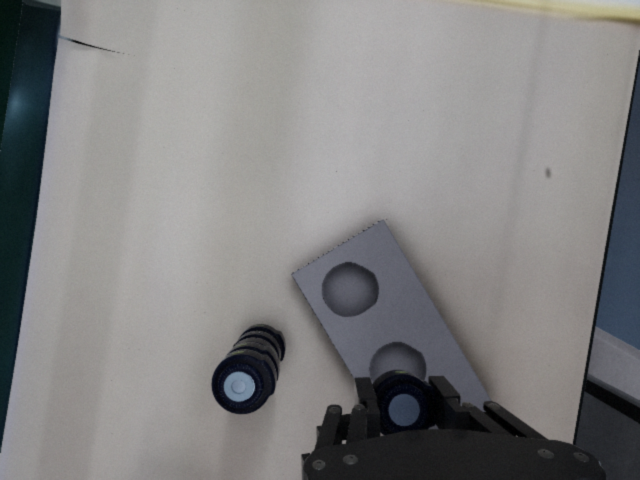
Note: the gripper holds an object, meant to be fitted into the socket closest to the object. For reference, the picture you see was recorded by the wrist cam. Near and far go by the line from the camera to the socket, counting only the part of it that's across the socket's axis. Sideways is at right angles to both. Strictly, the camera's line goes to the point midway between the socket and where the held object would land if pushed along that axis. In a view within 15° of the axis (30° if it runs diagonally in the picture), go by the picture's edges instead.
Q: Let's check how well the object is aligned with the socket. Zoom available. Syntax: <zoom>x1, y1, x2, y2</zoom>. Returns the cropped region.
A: <zoom>280, 240, 470, 430</zoom>
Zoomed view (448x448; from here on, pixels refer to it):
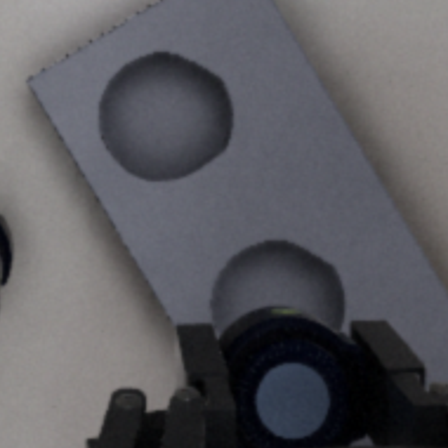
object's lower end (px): (283, 379)
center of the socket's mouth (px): (278, 304)
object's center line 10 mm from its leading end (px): (294, 396)
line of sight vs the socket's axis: 21 degrees
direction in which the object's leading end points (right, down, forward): [-0.02, 0.07, 1.00]
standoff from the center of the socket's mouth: 64 mm
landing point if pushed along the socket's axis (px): (234, 279)
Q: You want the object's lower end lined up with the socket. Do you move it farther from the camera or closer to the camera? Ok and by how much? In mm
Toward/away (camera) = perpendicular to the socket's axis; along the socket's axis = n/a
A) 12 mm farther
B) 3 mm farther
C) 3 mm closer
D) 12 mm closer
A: A
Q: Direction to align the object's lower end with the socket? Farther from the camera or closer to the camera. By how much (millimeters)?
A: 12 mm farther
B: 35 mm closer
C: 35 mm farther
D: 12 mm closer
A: A
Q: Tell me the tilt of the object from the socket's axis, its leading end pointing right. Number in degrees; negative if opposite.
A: -3
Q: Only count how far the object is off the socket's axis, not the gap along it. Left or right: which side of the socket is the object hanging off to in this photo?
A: left
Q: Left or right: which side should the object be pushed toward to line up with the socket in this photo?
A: right
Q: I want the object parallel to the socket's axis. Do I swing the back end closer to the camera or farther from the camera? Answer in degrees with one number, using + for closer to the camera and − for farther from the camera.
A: -4
